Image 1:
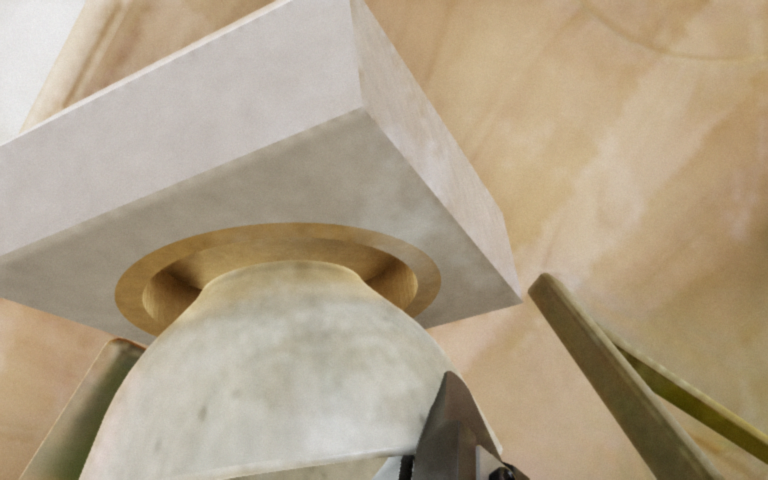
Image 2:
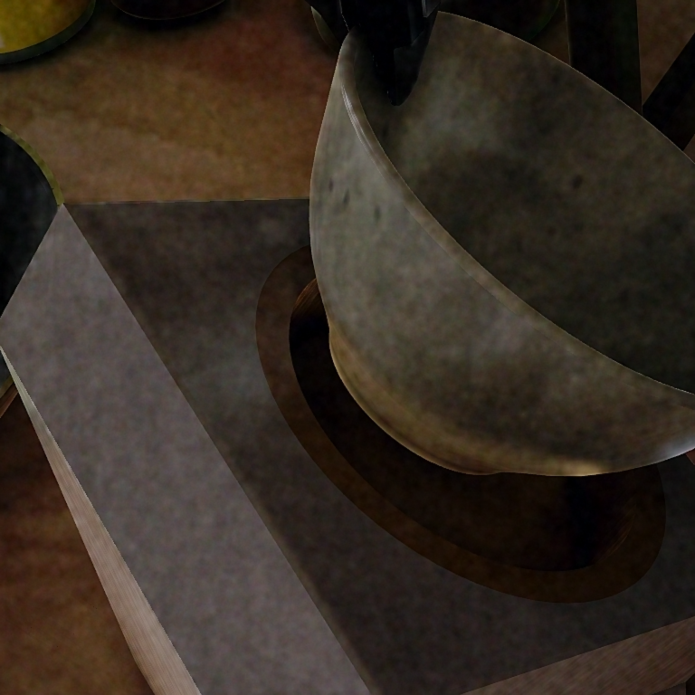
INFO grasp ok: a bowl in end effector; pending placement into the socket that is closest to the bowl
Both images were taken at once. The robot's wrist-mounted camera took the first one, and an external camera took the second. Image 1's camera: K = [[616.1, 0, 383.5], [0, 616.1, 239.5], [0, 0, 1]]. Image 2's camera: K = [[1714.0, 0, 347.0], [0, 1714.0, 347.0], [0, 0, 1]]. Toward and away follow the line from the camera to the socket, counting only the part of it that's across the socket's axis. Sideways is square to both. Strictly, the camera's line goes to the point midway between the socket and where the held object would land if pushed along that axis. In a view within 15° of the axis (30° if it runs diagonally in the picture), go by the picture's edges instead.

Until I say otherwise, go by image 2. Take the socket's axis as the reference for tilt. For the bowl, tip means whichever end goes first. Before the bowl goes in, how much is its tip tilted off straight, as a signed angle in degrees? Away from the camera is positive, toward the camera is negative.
-3°

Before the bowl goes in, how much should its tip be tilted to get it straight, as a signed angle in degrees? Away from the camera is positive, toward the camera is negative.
+3°

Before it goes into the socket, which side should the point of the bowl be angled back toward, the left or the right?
It should be angled back toward the right.

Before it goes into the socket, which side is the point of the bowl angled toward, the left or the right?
It's angled toward the left.

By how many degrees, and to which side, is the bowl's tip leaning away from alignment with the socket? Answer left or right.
2 degrees, left

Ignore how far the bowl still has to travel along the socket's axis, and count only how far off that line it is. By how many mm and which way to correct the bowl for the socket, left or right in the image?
10 mm right

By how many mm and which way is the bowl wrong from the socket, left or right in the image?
10 mm left

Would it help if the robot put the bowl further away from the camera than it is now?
Yes
